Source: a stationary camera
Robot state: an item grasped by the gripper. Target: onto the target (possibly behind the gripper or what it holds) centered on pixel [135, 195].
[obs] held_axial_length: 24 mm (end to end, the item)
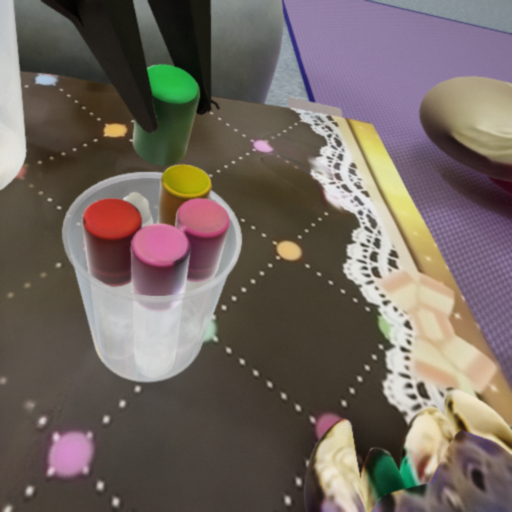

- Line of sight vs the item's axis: 44 degrees
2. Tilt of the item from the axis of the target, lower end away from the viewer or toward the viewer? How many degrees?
11 degrees away
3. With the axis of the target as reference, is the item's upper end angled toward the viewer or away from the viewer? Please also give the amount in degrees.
11 degrees toward
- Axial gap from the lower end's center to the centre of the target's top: 16.9 mm
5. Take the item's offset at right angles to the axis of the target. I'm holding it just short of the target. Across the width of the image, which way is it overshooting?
To the right.
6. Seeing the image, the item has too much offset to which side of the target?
The right
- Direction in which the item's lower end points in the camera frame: [-0.31, 0.48, 0.82]
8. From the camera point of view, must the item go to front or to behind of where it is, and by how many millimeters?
To front, 5.3 mm
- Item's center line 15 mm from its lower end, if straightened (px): (162, 101)
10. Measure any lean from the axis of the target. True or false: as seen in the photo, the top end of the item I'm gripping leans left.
False
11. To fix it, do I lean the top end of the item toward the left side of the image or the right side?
Left side
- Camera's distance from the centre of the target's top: 14.5 cm
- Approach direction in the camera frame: [-0.22, 0.64, 0.74]
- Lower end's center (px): (160, 145)
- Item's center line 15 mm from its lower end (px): (166, 108)
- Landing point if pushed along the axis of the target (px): (157, 186)
